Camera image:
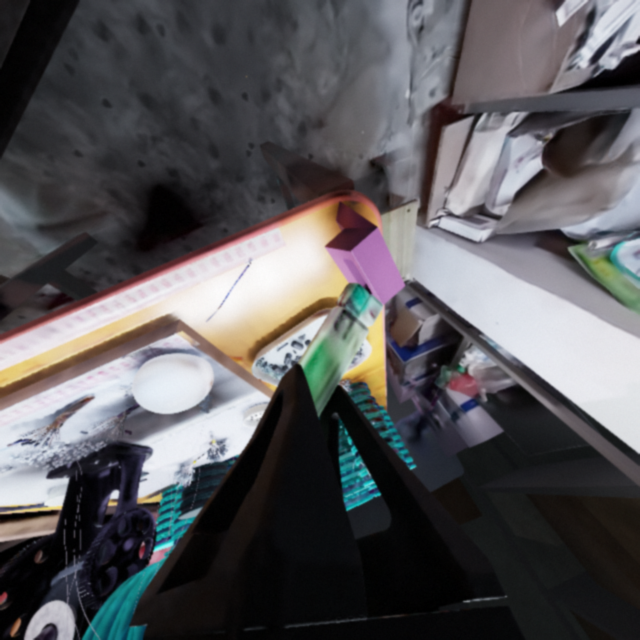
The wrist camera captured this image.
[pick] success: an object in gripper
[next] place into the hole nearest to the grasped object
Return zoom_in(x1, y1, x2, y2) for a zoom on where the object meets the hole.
zoom_in(240, 220, 460, 440)
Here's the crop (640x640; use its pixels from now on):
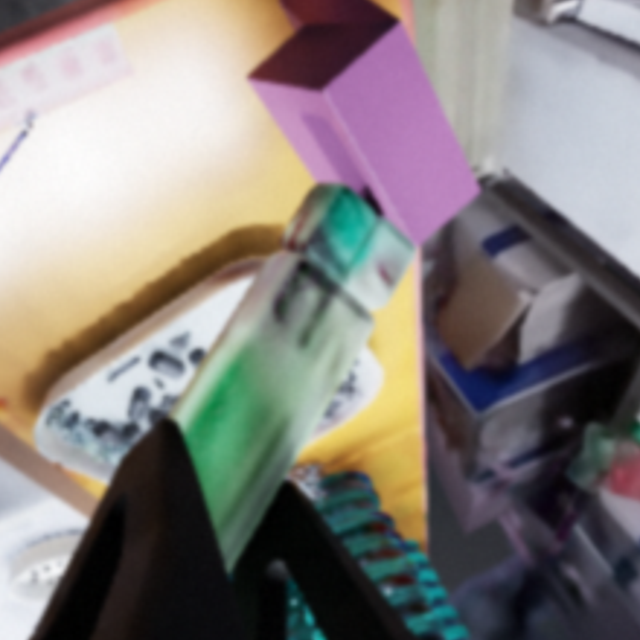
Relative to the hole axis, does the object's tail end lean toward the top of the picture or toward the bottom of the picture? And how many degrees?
16° down
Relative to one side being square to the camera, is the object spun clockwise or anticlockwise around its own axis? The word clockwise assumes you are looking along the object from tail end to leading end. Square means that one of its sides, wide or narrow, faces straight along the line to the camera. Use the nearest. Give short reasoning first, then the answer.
Across its leading end, its midline runs from (334, 176) to (406, 245)
Square to the camera, that would run from (320, 183) to (425, 242)
So it's rolled about 36° clockwise
Answer: clockwise
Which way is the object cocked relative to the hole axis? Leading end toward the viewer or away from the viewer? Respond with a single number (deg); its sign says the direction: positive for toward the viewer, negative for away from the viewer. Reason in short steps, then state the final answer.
If it were straight, the object would be seen about 75° from end-on
It's seen about 70° from end-on
Its tail end leans 75 - 70 = 5° toward the viewer, so its leading end points away from the viewer
Answer: -5
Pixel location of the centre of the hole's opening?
(343, 166)
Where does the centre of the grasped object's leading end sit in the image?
(372, 212)
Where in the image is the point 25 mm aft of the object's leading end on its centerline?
(310, 314)
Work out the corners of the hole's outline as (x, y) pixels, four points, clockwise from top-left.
(295, 109), (327, 117), (390, 222), (356, 205)
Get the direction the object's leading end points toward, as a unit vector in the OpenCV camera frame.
[0.53, -0.84, 0.10]
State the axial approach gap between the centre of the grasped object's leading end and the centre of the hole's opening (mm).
5.5
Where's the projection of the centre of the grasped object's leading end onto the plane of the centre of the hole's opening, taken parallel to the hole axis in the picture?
(392, 195)
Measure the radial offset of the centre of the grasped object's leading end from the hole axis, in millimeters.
17.3
